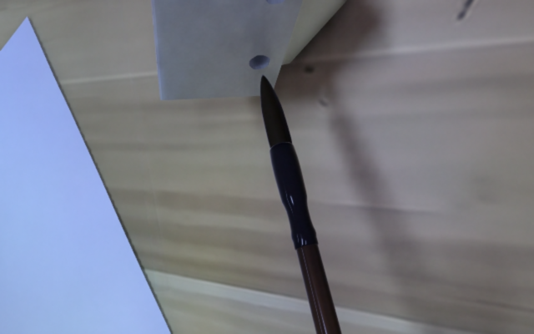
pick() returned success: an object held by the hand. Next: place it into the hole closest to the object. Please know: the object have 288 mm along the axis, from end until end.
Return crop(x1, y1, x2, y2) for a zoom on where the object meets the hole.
crop(230, 40, 340, 150)
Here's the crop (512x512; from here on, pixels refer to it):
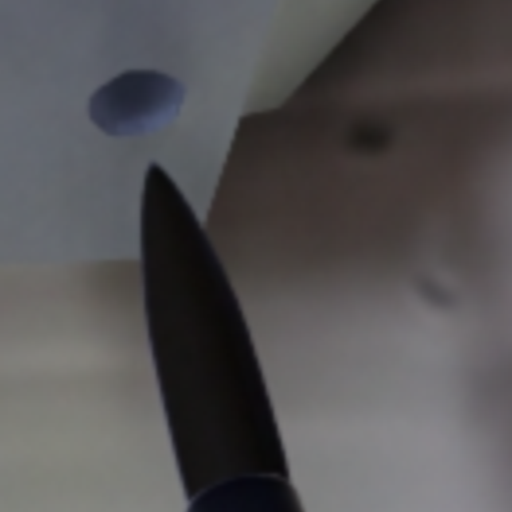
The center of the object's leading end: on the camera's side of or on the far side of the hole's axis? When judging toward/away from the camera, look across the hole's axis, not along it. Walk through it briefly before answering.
Leading end at [152, 162], hole at [136, 104]
Gap along the axis ≈ 1.4 mm
Pushed straight in, it lands at [149, 150]
Its miss has a component of 48.1 px away from the camera
Scale that way ≈ 7.26 px/mm
Offset = 48.1 / 7.26 = 6.6 mm
=> far side
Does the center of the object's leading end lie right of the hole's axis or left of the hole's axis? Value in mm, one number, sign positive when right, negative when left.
0.2
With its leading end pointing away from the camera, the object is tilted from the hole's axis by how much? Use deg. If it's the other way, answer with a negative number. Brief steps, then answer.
Leading end at [152, 162]
30 mm back along its center line: [225, 447]
If it were straight, that would be at [221, 450]
The difference has a component of 1.7 px towards the camera
At about 5.73 px/mm, that's 1.7 / 5.73 = 0.3 mm
Its back end leans asin(0.3 / 30) = 1° that way, so its leading end points away from the camera
=> 1
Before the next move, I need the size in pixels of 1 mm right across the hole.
11.6
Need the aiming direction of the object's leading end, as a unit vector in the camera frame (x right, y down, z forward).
[-0.21, -0.88, 0.42]
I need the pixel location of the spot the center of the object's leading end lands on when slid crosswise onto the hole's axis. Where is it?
[139, 116]
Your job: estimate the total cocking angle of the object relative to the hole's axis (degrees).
1°
